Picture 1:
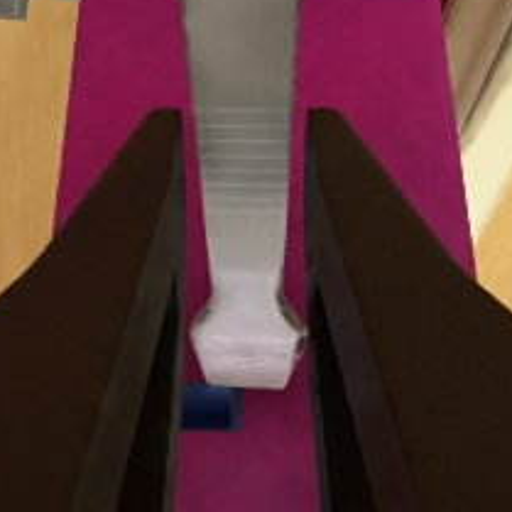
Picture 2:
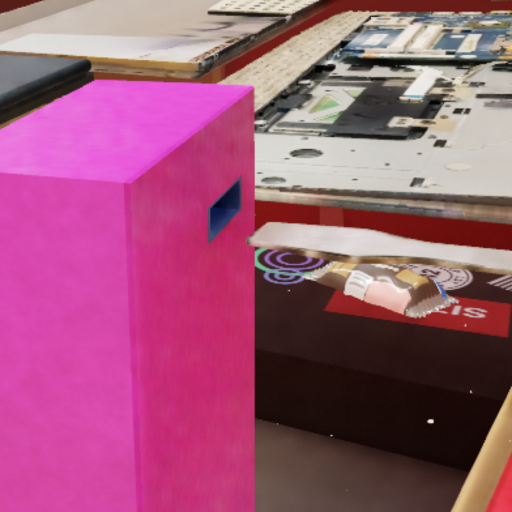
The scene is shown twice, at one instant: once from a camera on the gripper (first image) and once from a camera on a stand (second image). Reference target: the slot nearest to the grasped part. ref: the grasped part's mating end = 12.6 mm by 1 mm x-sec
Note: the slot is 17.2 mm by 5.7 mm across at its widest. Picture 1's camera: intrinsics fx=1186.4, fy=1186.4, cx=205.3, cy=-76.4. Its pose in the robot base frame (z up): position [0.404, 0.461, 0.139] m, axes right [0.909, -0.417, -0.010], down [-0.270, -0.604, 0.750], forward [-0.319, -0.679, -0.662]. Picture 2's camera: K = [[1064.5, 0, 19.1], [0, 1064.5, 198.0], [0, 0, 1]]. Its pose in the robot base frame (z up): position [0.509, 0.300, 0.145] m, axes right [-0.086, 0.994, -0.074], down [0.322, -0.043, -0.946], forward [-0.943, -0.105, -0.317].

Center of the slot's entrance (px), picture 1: [168, 405]
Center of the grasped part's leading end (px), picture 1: [247, 385]
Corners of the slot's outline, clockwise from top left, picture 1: [106, 384], [232, 385], [232, 428], [102, 426]
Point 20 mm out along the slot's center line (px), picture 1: [158, 347]
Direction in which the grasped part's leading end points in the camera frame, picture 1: [0.04, 0.67, 0.74]
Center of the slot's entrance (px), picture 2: [225, 208]
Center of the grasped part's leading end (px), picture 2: [252, 232]
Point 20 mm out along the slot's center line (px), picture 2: [342, 219]
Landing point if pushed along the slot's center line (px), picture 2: [206, 228]
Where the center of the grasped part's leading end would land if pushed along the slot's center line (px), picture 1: [248, 407]
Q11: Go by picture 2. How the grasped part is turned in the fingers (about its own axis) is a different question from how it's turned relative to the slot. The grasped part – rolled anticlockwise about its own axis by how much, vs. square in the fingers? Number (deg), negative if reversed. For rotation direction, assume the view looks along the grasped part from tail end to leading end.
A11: -1
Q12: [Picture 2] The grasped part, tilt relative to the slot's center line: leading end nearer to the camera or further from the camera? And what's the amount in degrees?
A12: 0 deg
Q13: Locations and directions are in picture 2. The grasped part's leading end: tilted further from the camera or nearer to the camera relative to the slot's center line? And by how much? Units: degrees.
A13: 0 deg
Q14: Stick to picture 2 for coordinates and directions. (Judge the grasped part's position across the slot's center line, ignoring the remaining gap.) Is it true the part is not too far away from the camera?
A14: Yes
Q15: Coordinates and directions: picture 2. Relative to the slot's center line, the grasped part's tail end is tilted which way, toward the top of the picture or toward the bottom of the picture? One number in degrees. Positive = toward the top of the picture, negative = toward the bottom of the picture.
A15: -1
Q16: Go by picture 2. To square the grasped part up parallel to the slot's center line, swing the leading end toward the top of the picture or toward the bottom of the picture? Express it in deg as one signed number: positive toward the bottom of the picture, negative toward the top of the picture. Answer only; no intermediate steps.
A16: 1
